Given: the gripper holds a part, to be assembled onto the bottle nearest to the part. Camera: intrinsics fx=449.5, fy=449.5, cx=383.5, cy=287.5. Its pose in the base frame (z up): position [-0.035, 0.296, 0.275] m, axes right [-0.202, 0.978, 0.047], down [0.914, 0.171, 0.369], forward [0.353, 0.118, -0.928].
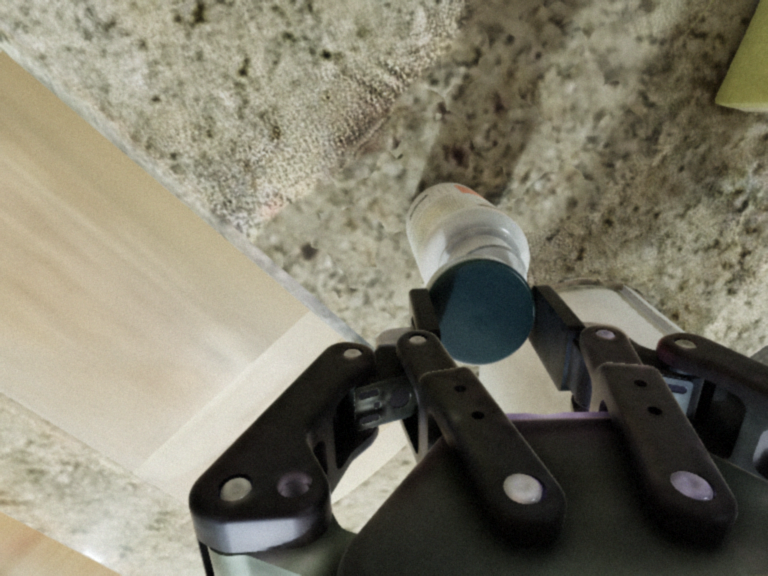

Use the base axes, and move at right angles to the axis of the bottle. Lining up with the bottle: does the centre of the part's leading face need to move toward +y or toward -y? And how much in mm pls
+y, 8.4 mm
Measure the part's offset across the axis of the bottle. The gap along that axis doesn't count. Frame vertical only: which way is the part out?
Toward the bottom
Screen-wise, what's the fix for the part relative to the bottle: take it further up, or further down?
Take it further up on the screen.
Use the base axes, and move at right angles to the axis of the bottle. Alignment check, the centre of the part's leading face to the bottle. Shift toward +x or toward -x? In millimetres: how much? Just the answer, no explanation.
-x, 6.0 mm
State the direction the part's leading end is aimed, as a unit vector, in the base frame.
[0.13, 0.11, -0.99]
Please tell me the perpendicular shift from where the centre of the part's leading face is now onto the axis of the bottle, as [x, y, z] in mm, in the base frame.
[-6.0, 8.4, 0.0]
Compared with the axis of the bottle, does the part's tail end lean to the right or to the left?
left
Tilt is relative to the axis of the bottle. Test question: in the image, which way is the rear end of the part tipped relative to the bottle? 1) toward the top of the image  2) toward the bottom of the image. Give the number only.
1
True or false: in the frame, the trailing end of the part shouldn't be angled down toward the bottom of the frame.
False
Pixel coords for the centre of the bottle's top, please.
[489, 281]
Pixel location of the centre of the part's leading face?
[473, 305]
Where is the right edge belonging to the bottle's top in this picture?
[527, 280]
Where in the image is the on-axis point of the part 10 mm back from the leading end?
[478, 312]
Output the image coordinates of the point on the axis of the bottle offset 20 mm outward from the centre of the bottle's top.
[503, 300]
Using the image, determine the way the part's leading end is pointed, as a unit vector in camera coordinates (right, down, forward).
[0.03, -0.22, 0.97]
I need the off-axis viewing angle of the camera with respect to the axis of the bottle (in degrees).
26 degrees
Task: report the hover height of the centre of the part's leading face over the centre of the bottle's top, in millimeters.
14.5 mm
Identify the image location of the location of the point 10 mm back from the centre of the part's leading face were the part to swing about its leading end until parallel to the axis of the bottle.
[480, 316]
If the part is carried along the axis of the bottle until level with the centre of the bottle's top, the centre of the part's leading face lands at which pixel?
[465, 290]
